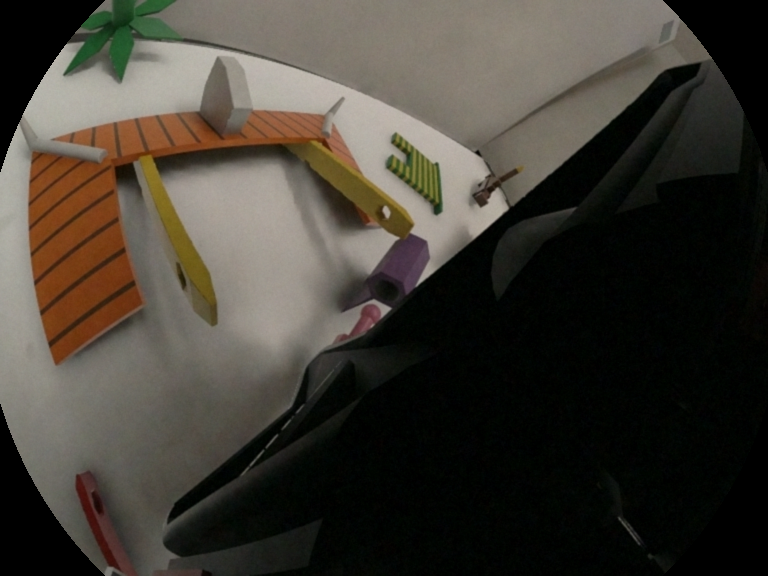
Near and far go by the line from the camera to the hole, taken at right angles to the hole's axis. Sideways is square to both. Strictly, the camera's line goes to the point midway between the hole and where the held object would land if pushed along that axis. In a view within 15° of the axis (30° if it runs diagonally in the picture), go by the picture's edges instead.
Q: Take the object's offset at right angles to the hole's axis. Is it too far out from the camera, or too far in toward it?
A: Too far out from the camera, 6.8 mm.
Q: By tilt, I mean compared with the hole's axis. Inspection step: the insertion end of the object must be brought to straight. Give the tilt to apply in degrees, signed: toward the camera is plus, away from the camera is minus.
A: -7.8°
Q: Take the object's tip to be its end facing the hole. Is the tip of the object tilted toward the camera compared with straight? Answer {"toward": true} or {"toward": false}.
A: {"toward": true}
